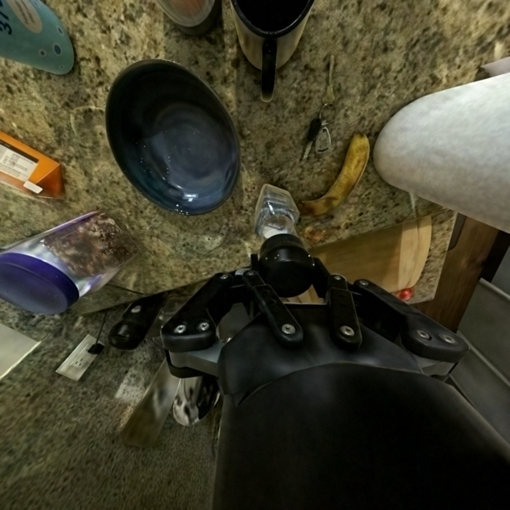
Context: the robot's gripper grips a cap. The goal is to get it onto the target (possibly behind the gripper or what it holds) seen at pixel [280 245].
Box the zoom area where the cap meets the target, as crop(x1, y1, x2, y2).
crop(230, 190, 330, 290)
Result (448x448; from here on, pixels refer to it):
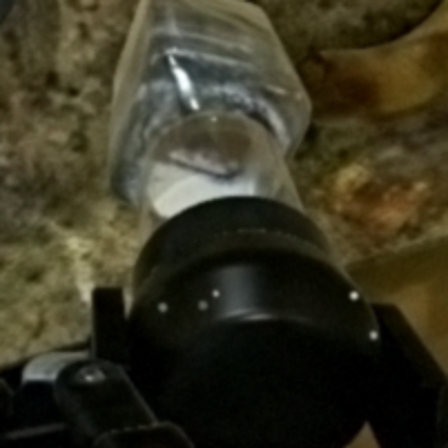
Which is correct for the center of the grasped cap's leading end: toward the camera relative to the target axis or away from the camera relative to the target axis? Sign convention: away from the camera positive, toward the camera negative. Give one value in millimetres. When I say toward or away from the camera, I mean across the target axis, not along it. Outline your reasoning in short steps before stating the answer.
Leading end at [232, 285], target at [224, 247]
Gap along the axis ≈ 22.3 mm
Pushed straight on, it lands at [224, 237]
Its miss has a component of 9.9 px toward the camera
Scale that way ≈ 3.28 px/mm
Offset = 9.9 / 3.28 = 3.0 mm
Answer: -3.0
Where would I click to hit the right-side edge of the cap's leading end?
[335, 266]
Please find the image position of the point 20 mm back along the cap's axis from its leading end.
[243, 338]
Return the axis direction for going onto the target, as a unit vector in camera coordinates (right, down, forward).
[0.03, -0.56, 0.83]
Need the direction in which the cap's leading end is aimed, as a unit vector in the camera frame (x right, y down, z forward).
[0.02, -0.58, 0.82]
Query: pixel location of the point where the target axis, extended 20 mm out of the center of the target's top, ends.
[231, 290]
